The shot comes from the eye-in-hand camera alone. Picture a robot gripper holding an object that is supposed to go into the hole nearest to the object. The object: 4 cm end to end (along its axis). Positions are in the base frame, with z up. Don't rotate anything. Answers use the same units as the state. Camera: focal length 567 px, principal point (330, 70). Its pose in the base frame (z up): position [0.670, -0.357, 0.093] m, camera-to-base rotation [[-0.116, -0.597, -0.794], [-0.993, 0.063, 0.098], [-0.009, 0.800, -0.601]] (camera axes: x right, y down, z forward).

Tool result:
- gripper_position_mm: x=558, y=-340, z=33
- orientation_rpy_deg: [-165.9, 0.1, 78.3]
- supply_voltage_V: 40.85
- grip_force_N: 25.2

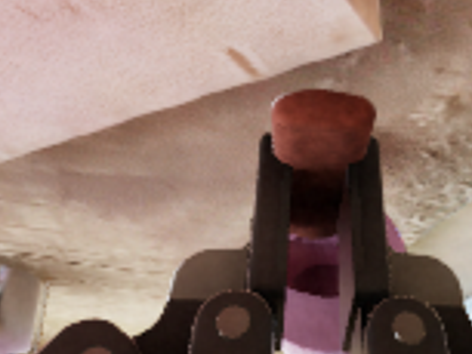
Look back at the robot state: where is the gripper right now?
x=558, y=-340, z=33

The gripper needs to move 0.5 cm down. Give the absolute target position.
x=558, y=-340, z=28

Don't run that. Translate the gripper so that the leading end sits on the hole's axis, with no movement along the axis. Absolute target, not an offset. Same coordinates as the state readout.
x=558, y=-343, z=41
